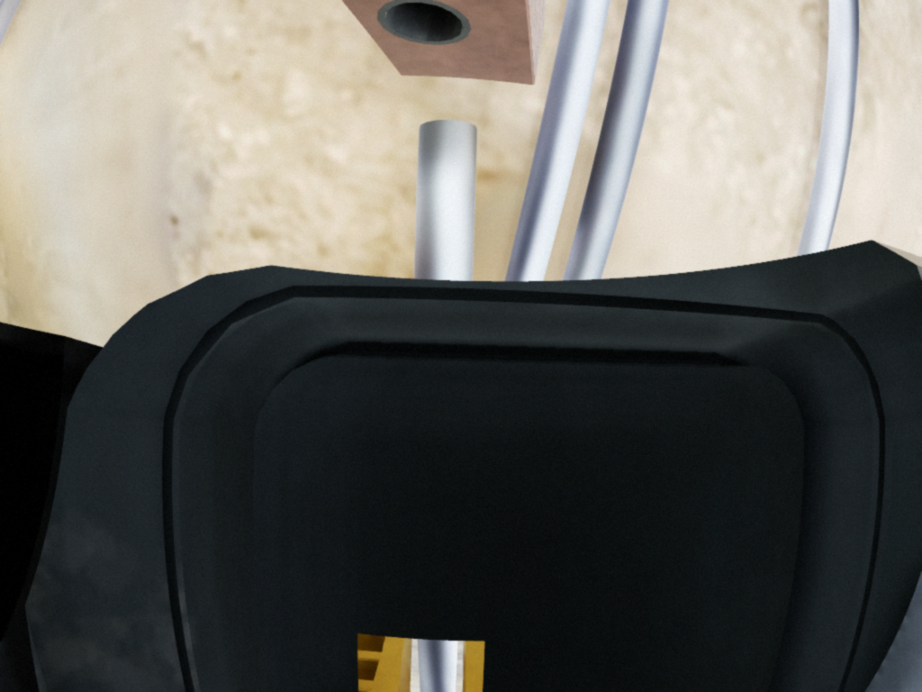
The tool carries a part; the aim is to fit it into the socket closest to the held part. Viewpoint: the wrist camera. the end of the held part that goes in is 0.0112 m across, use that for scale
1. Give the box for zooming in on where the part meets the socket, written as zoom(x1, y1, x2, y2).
zoom(200, 0, 660, 460)
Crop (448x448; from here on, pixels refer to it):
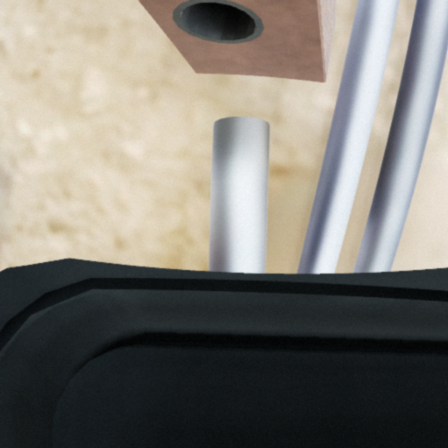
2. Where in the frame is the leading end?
x=241, y=124
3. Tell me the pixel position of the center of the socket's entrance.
x=217, y=22
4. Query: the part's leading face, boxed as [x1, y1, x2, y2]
[213, 116, 270, 132]
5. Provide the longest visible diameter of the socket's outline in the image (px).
77
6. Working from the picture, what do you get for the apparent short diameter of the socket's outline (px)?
36
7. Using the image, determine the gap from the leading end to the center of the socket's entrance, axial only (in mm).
14.8
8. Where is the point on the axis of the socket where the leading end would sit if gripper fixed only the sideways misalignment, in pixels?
x=201, y=93
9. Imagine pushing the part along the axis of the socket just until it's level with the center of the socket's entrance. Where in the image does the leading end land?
x=254, y=61
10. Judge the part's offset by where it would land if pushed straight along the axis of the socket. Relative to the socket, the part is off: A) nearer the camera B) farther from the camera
B
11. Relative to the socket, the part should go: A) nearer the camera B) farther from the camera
A
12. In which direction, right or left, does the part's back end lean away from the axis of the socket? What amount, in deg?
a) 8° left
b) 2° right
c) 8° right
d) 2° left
c
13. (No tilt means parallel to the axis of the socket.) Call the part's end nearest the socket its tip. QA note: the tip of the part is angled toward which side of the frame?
Left
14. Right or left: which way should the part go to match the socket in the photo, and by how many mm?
Left, 8.3 mm
